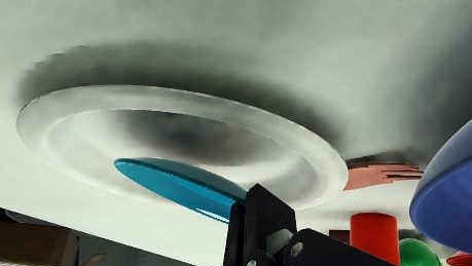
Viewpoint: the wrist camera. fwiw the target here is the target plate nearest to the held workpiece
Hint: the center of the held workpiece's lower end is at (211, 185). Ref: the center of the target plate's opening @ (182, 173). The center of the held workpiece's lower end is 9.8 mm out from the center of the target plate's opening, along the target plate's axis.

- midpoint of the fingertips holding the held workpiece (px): (259, 204)
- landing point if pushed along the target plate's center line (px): (213, 167)
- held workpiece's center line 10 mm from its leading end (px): (203, 203)
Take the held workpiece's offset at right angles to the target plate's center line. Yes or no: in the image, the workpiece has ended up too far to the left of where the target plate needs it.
No
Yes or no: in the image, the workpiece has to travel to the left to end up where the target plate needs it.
Yes
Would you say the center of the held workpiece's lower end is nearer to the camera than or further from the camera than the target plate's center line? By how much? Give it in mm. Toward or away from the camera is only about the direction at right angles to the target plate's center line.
nearer, 17.9 mm
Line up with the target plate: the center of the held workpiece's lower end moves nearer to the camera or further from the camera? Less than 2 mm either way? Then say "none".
further
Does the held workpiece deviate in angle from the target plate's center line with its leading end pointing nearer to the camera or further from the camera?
nearer
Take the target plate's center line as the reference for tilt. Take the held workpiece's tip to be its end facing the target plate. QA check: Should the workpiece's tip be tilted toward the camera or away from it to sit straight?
The tip should be tilted 7° away from the camera.
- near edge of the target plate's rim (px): (185, 115)
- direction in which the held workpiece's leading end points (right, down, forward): [0.37, -0.87, 0.34]
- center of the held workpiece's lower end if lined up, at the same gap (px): (179, 189)
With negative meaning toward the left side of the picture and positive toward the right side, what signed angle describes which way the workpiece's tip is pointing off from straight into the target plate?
+14°
